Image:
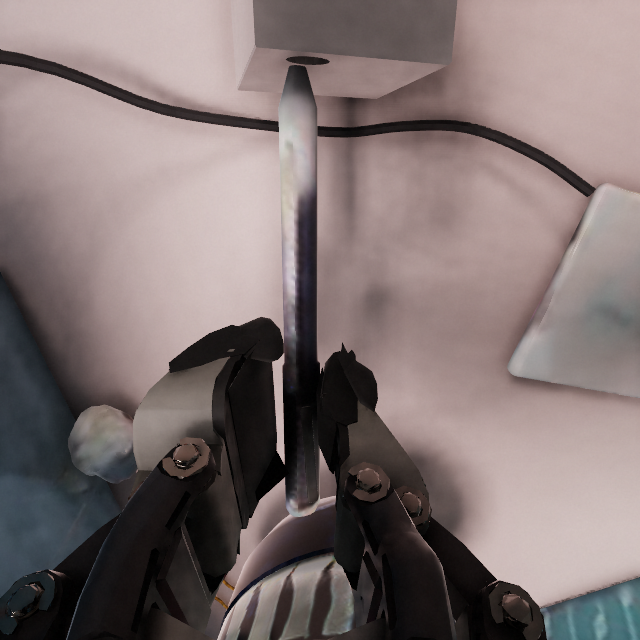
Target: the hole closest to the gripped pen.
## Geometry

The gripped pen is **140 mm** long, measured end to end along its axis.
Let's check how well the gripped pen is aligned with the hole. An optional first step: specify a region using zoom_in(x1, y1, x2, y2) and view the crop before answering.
zoom_in(210, 40, 390, 220)
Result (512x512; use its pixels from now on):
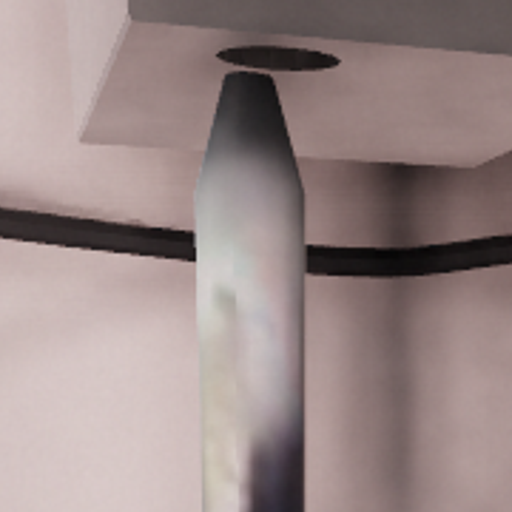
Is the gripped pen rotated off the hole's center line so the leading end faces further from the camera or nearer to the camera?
Further
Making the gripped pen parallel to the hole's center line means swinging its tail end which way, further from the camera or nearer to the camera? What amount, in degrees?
Further, 6 deg
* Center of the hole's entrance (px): [278, 58]
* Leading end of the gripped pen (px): [249, 77]
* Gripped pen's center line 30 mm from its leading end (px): [254, 410]
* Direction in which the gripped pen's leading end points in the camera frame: [0.00, -0.97, -0.23]
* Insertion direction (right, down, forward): [0.00, -0.94, -0.34]
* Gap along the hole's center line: 1.0 mm
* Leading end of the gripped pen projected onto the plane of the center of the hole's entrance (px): [248, 64]
